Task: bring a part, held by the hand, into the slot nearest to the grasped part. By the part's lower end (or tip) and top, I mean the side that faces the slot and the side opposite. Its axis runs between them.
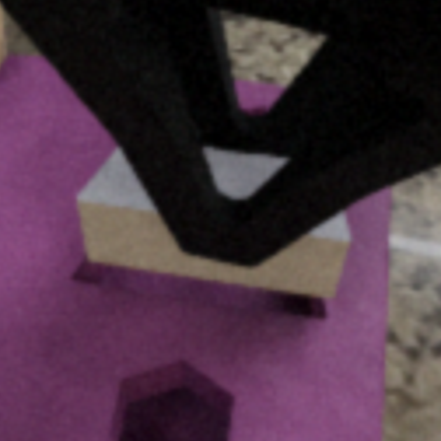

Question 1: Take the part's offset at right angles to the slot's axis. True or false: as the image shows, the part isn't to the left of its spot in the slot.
True
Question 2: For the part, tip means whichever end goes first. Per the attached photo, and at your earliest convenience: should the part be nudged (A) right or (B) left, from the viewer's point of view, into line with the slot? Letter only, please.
B
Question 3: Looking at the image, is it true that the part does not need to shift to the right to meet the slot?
Yes
